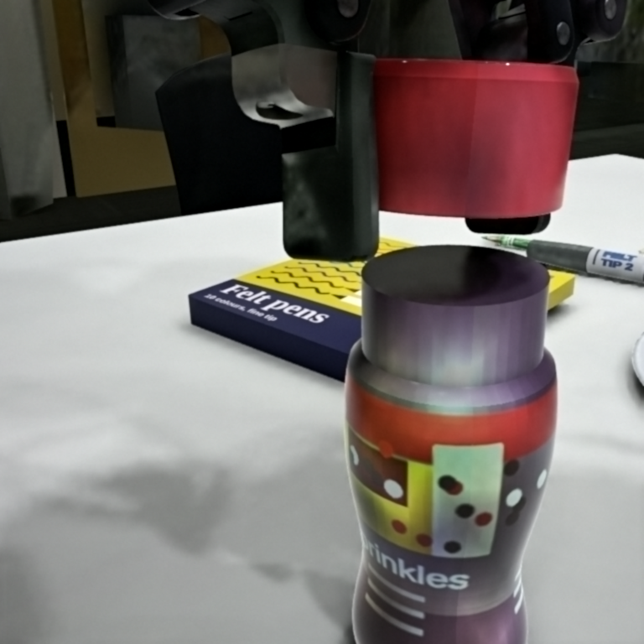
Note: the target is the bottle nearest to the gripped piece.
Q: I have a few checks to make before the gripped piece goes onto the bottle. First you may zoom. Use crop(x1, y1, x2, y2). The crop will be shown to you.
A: crop(294, 0, 644, 350)
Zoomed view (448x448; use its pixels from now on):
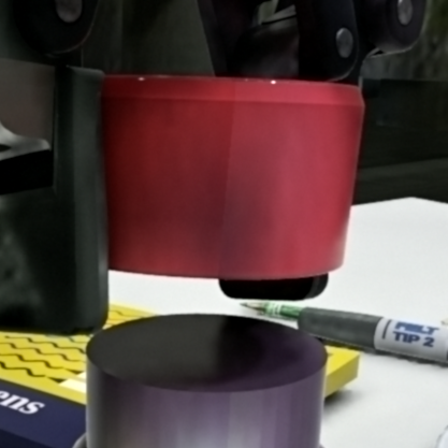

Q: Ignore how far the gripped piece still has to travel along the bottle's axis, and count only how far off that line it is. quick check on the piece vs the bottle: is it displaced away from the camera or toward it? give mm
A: toward the camera, 1 mm

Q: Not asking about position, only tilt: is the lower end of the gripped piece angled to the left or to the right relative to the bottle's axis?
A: left

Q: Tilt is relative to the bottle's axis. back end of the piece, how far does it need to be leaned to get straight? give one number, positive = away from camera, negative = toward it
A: -5°

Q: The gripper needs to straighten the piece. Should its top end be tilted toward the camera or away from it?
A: toward
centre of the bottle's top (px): [205, 347]
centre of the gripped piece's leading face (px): [187, 253]
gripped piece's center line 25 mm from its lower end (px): [199, 97]
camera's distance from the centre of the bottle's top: 17.3 cm
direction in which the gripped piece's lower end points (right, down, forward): [-0.03, 0.95, 0.30]
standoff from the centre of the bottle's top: 17 mm
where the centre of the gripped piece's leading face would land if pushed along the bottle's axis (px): [183, 348]
